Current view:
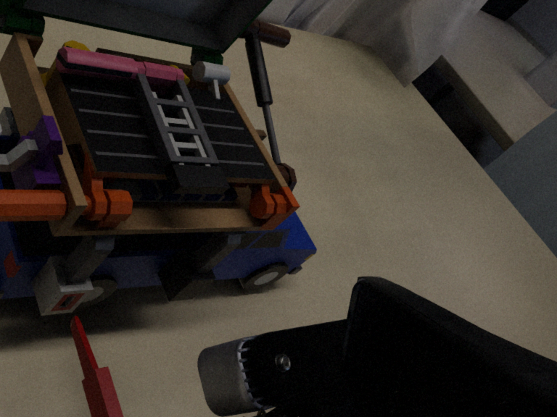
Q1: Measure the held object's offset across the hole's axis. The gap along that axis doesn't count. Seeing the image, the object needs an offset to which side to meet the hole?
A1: The left

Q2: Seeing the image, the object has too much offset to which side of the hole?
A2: The right

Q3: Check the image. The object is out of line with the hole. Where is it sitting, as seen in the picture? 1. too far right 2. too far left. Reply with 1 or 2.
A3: 1

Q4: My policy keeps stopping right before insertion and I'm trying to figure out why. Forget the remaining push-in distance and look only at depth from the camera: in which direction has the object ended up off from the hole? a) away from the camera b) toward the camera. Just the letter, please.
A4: a
